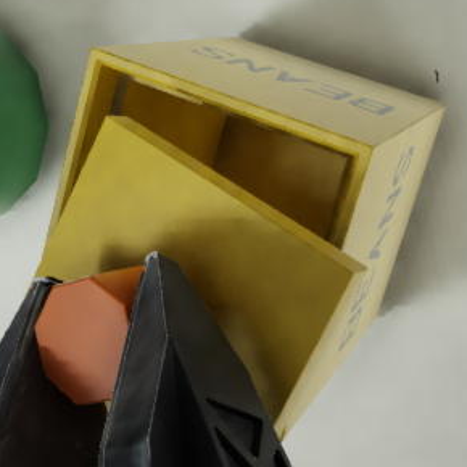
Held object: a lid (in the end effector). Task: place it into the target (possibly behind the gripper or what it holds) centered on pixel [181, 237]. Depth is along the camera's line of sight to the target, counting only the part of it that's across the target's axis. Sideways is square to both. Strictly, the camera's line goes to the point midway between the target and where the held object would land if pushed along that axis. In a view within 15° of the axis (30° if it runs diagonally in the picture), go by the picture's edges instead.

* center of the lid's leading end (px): [180, 312]
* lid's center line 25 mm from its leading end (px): [87, 339]
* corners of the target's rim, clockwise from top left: [97, 61], [356, 154], [272, 427], [39, 305]
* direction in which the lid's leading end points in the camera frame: [0.53, 0.08, 0.85]
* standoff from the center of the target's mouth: 10 mm
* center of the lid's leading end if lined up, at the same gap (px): [154, 252]
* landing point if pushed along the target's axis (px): [206, 293]

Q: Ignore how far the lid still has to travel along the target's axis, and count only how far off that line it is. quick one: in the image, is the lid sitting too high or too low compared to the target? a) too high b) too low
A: b

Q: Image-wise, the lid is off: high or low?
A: Low

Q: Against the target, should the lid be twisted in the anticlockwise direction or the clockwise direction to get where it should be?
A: anticlockwise

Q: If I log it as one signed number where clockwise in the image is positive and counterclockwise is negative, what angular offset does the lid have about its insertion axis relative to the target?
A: 8°

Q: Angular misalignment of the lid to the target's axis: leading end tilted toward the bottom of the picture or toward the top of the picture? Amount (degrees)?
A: down, 9°
